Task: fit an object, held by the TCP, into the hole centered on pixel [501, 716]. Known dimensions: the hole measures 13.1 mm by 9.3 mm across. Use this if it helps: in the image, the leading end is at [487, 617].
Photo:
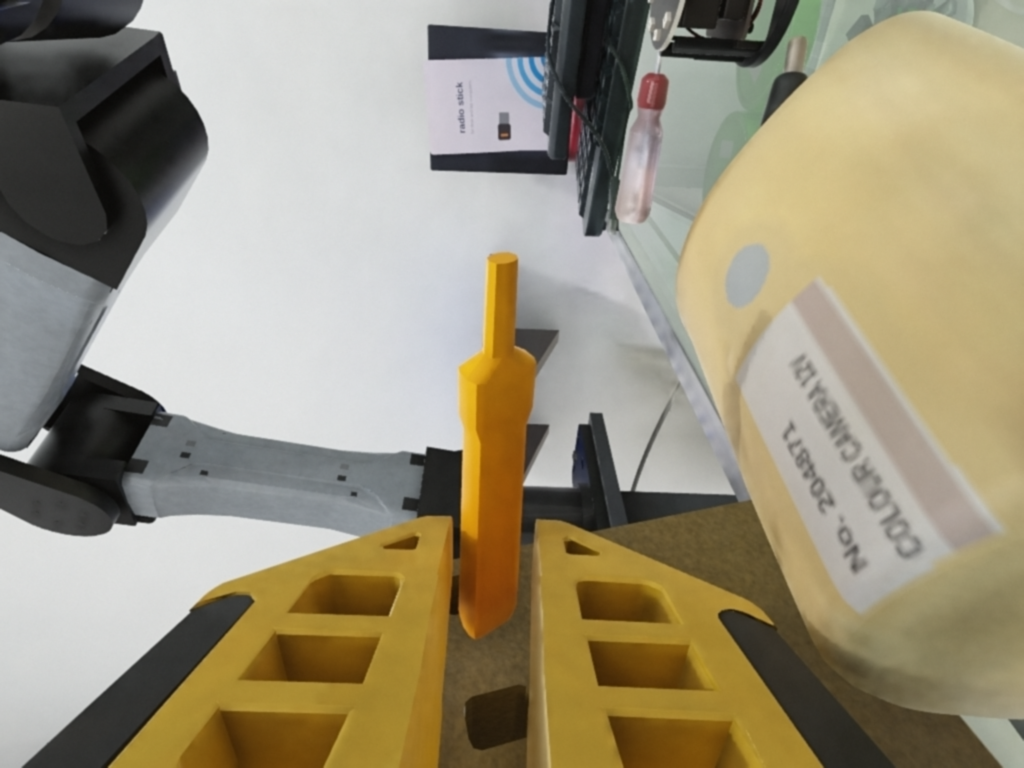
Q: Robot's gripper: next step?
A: Turn the object 21 degrees clockwise, as seen from its tail end. Move the object 3.5 mm to the right and 9.4 mm nearer to the camera. Then push it straight in.
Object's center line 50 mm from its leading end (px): [495, 398]
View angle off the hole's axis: 22 degrees
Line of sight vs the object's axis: 31 degrees
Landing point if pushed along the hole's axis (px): [485, 663]
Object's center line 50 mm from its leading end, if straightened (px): [495, 400]
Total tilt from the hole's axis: 1 degree
